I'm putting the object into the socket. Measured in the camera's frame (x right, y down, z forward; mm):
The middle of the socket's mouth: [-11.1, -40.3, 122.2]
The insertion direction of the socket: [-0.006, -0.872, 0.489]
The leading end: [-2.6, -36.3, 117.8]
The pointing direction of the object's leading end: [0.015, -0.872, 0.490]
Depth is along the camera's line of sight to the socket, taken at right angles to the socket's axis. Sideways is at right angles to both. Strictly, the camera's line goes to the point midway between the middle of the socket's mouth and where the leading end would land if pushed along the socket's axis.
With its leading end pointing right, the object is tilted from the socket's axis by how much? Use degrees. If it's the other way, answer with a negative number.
1
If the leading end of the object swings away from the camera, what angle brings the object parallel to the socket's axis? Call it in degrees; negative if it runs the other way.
0
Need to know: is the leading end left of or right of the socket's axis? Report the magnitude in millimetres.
Right, 8.3 mm
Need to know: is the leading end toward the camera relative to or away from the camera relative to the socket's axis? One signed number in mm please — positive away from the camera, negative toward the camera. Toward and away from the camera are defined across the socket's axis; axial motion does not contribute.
-2.4
